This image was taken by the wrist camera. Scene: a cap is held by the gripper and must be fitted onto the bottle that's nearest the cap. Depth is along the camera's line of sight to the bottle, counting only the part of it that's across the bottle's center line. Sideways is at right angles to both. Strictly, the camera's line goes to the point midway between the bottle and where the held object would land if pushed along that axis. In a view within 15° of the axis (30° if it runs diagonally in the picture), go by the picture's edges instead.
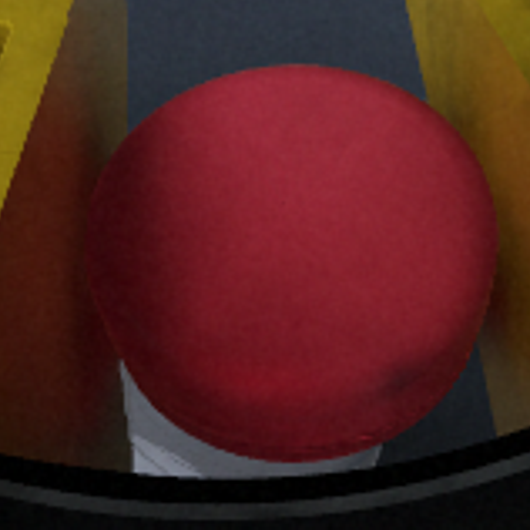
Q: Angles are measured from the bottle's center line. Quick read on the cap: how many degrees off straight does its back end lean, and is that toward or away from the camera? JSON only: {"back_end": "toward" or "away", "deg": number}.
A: {"back_end": "toward", "deg": 18}

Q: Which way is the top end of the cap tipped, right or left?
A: It's tipped left.

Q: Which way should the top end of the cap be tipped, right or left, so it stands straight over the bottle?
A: It should be tipped right.

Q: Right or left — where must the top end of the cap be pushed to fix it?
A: It must be pushed to the right.
